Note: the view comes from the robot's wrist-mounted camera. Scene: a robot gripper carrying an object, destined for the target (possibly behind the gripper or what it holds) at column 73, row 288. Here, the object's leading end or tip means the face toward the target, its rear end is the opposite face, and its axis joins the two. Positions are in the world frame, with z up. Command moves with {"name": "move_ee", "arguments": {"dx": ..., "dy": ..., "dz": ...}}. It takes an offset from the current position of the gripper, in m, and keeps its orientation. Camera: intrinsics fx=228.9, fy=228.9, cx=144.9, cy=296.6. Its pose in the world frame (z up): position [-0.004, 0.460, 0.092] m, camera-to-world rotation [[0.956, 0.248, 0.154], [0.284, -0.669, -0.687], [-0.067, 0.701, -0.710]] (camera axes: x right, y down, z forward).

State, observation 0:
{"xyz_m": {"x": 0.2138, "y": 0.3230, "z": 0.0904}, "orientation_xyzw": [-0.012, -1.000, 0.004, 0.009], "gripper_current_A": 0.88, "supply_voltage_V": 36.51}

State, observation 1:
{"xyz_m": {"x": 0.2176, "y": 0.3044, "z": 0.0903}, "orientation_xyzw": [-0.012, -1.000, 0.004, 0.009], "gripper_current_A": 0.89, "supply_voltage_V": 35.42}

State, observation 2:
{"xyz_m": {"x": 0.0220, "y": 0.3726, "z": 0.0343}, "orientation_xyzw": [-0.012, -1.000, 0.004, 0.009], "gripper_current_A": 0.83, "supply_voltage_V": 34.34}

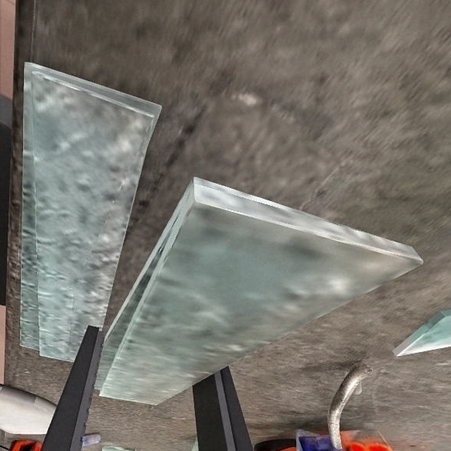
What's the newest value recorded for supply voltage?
34.34 V

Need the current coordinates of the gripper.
{"x": 0.0220, "y": 0.3726, "z": 0.0343}

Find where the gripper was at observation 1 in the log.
{"x": 0.2176, "y": 0.3044, "z": 0.0903}

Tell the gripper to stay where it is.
{"name": "move_ee", "arguments": {"dx": 0.0000, "dy": 0.0000, "dz": 0.0000}}
